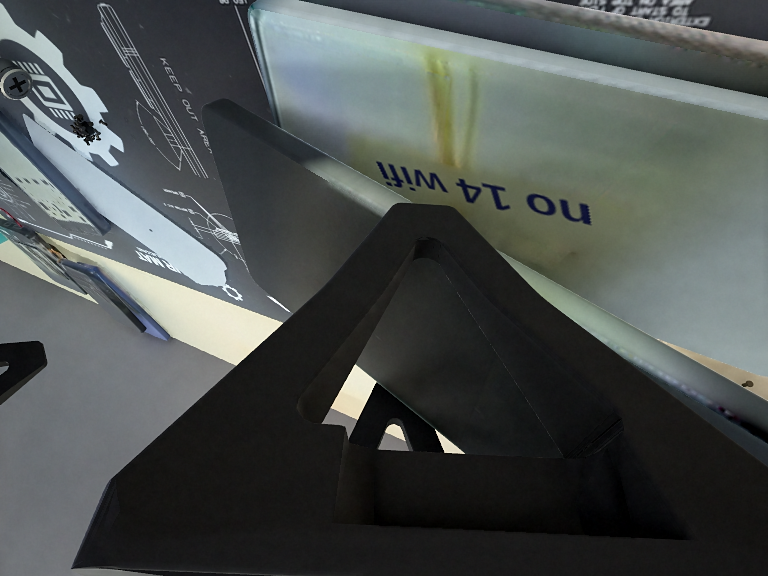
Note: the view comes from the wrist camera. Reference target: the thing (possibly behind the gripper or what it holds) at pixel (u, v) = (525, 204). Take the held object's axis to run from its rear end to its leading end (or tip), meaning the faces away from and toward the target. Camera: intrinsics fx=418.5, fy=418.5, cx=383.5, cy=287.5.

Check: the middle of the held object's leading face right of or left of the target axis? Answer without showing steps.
left

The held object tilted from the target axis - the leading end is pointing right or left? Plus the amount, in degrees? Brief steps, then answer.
Leading end at (416, 314)
10 mm back along its center line: (395, 333)
If it were straight, that would be at (402, 339)
The difference has a component of 8.9 px left
At about 3.4 px/mm, that's 8.9 / 3.4 = 2.6 mm
Its rear end leans asin(2.6 / 10) = 15° that way, so its leading end points right
Answer: 15° right

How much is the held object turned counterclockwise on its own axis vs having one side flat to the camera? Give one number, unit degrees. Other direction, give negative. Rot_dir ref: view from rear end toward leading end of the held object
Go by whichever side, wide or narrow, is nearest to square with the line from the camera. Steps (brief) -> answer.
Across its leading end, its midline runs from (245, 196) to (704, 512)
Square to the camera, that would run from (237, 129) to (619, 523)
So it's rolled about 21° counterclockwise
Answer: 21

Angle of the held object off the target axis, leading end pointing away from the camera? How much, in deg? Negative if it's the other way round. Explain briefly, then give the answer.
Leading end at (416, 314)
10 mm back along its center line: (395, 333)
If it were straight, that would be at (402, 339)
The difference has a component of 1.2 px closer to the camera
At about 1.54 px/mm, that's 1.2 / 1.54 = 0.8 mm
Its rear end leans asin(0.8 / 10) = 5° that way, so its leading end points farther from the camera
Answer: 5

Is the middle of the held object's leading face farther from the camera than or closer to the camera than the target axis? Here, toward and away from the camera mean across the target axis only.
farther

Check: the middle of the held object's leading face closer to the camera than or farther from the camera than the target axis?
farther
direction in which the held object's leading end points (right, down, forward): [0.65, -0.55, 0.52]
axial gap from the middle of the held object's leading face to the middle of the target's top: 28.2 mm
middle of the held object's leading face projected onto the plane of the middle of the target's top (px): (449, 250)
